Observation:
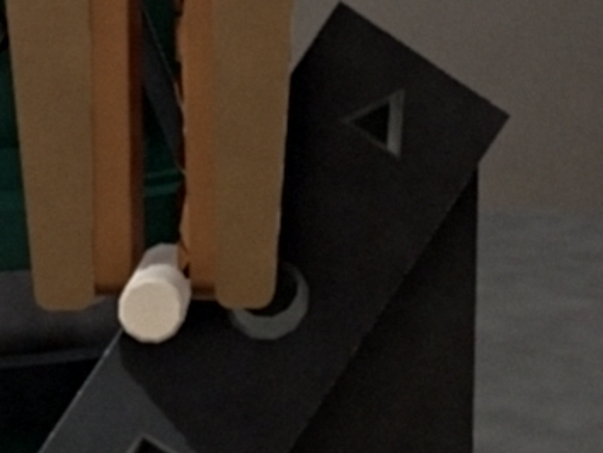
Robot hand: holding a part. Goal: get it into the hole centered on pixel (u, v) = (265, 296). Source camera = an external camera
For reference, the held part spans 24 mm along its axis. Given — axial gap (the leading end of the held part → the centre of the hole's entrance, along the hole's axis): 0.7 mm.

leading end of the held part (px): (166, 271)
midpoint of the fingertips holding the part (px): (159, 292)
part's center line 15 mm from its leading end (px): (157, 295)
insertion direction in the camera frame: [-0.11, -0.08, 0.99]
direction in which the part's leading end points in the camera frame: [-0.11, -0.13, 0.99]
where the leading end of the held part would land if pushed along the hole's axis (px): (167, 271)
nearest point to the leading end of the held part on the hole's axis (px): (265, 297)

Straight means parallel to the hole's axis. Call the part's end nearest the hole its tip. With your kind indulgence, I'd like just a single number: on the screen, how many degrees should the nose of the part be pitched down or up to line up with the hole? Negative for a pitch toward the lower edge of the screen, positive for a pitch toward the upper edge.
-3°

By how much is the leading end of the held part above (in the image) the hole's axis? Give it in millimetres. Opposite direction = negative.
2

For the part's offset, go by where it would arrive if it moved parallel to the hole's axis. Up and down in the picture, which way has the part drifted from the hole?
Up
